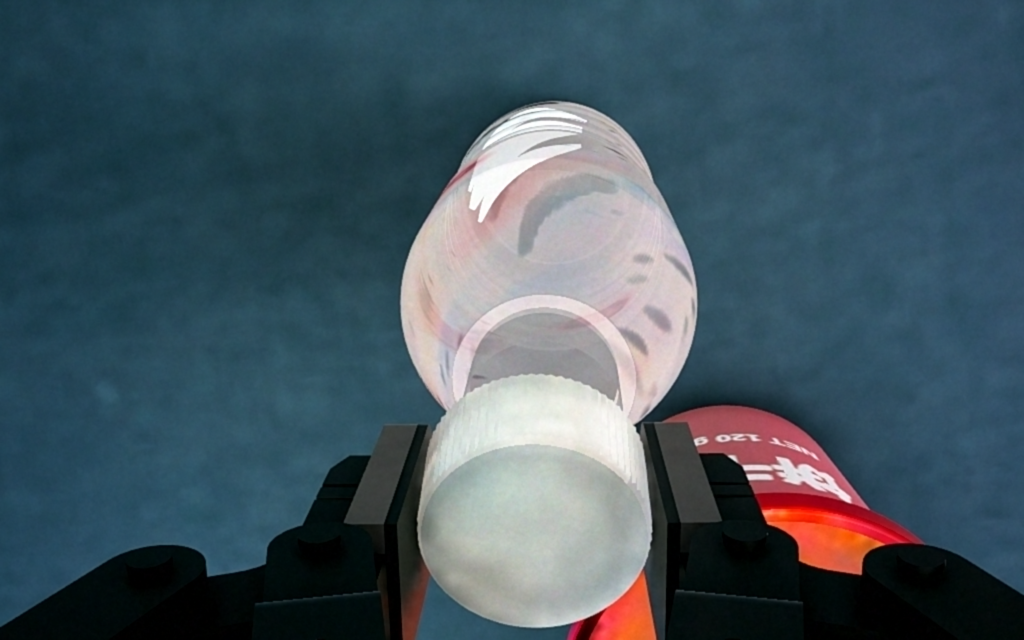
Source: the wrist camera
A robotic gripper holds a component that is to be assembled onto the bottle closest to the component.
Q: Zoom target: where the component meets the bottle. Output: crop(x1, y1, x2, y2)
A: crop(290, 140, 790, 640)
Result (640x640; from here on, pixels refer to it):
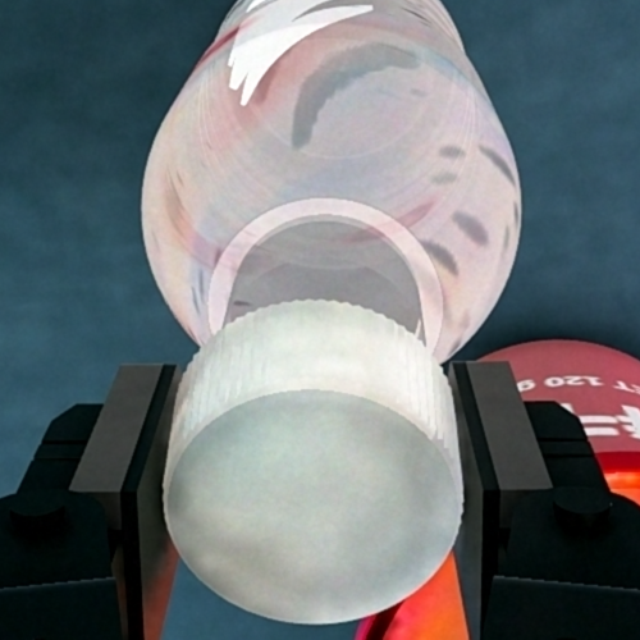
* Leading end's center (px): (314,419)
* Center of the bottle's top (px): (324,313)
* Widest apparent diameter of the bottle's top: 238 px
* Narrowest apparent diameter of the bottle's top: 223 px
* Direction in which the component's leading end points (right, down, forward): [0.03, -0.45, 0.89]
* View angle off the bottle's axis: 19°
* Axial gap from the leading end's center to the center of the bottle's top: 28.7 mm
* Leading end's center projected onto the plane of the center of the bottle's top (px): (319,335)
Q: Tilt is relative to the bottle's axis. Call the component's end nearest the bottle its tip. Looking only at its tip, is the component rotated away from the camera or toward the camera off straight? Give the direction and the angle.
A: Toward the camera, 11°
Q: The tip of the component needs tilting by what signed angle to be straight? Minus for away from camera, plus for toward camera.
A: -11°
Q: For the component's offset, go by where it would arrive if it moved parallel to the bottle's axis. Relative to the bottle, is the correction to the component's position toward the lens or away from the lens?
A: Toward the lens
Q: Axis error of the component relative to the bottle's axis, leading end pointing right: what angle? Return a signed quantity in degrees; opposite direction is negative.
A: -1
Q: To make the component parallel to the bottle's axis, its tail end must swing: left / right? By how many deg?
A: Left, 1°
